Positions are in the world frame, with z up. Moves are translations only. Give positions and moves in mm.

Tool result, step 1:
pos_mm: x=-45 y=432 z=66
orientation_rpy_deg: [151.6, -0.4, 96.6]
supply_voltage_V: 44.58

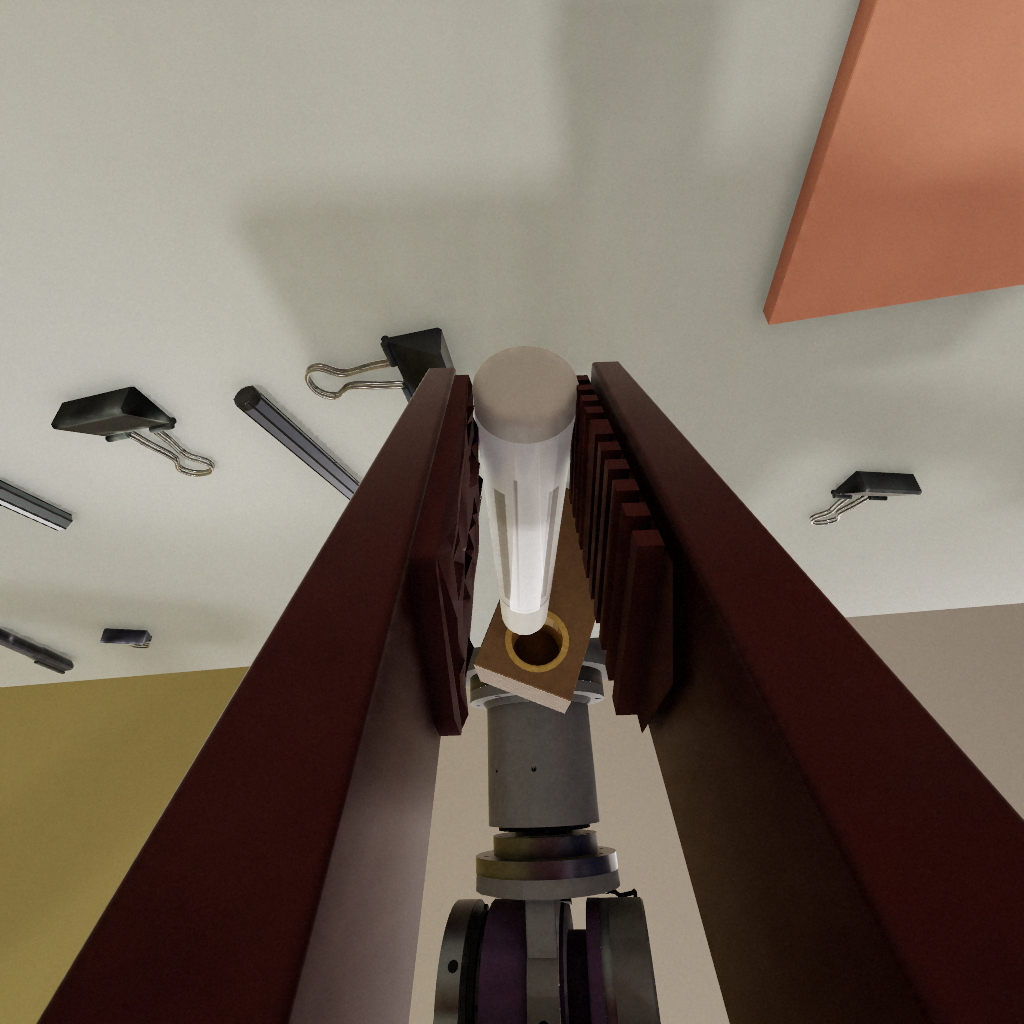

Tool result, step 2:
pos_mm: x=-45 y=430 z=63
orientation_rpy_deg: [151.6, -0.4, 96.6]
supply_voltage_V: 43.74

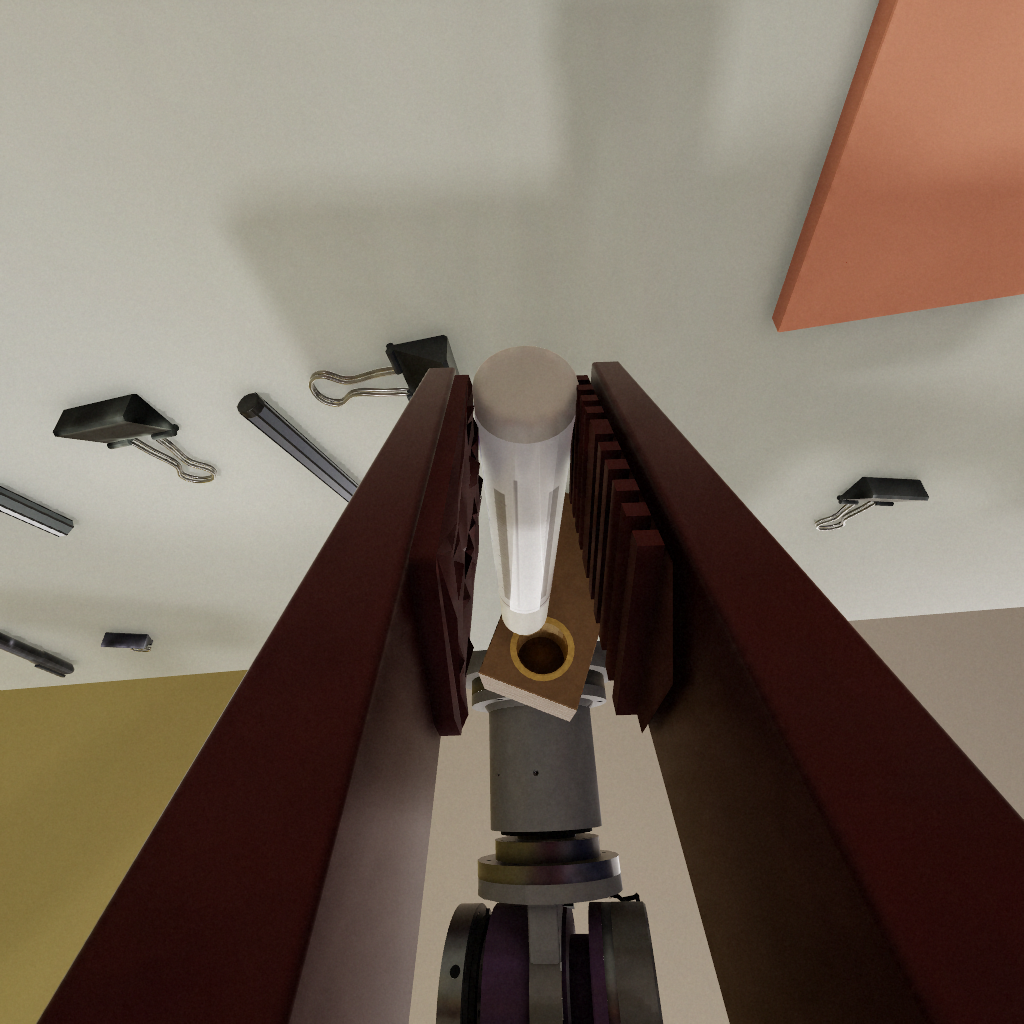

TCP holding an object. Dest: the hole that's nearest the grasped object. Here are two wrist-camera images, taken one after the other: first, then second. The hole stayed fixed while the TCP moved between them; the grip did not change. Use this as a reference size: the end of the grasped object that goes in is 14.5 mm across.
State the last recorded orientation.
[151.6, -0.4, 96.6]
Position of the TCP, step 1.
x=-45 y=432 z=66
